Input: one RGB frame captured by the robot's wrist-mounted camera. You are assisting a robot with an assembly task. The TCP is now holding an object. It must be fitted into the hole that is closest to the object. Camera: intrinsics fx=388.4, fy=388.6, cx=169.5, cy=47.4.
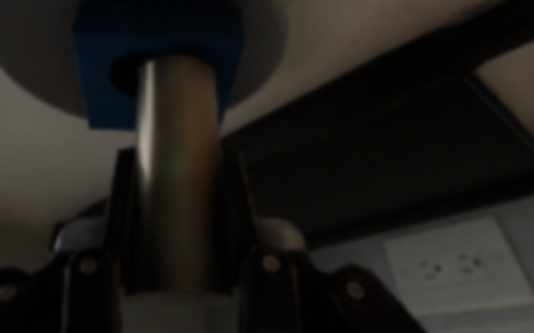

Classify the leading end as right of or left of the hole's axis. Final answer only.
right
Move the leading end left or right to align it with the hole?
left
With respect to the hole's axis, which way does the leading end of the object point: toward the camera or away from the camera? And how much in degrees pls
toward, 2°
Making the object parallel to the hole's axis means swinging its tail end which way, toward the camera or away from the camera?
toward
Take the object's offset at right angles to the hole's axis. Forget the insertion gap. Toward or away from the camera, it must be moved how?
Away from the camera
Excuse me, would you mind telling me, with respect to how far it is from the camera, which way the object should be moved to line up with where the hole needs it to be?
Farther from the camera
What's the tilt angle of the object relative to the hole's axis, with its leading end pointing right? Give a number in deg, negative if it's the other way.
-1
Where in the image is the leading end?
(176, 74)
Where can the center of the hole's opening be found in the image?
(148, 77)
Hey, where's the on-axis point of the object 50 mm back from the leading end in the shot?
(177, 192)
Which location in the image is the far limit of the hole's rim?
(148, 100)
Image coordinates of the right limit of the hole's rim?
(188, 79)
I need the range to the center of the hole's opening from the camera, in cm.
17.0 cm
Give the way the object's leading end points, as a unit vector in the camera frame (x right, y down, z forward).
[0.00, -0.76, 0.65]
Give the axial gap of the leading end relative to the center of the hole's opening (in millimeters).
1.5 mm
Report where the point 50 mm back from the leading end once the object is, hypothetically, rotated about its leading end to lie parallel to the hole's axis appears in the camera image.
(176, 190)
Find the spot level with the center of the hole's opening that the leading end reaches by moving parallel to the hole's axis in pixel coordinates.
(176, 72)
